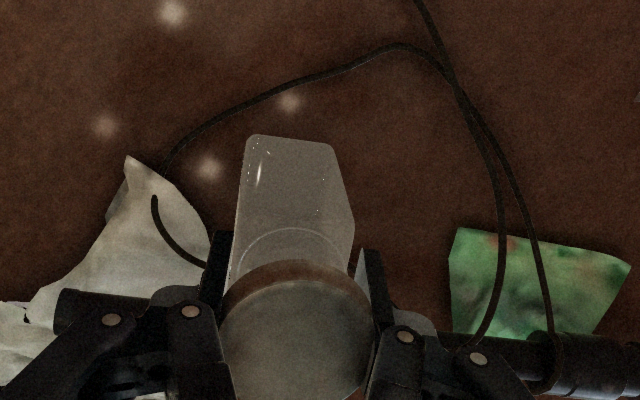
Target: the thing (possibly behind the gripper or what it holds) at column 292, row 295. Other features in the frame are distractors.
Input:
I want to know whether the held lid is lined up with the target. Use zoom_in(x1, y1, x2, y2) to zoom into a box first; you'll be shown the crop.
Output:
zoom_in(160, 90, 470, 400)
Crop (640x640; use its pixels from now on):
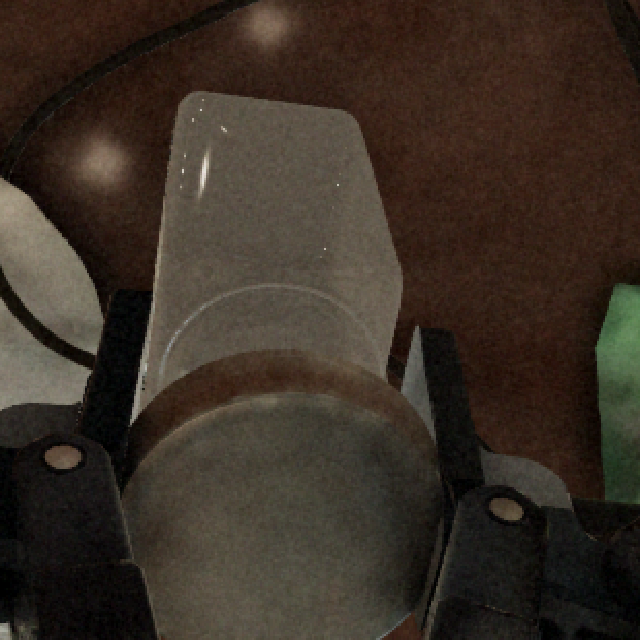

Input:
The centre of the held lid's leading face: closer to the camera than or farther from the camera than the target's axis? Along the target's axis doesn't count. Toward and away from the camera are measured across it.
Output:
closer

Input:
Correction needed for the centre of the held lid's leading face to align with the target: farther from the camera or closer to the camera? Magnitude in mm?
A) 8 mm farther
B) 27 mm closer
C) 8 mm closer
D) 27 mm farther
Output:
A

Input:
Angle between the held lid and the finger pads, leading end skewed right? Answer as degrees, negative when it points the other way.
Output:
-1

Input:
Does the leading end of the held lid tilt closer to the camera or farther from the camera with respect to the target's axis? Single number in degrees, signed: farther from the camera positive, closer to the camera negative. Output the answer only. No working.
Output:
0

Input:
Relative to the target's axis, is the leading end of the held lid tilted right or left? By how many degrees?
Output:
0°

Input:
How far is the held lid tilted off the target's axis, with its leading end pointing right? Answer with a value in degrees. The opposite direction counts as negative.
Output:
0
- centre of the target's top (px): (274, 424)
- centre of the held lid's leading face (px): (277, 492)
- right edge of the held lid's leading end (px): (441, 486)
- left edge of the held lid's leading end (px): (110, 498)
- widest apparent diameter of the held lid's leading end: 330 px
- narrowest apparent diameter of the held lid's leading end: 274 px
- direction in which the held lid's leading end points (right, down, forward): [-0.06, -0.40, 0.91]

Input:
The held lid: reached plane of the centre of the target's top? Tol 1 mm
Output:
no
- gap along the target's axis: 30 mm
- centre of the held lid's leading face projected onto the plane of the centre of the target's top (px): (274, 382)
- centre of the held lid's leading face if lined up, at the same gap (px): (276, 538)
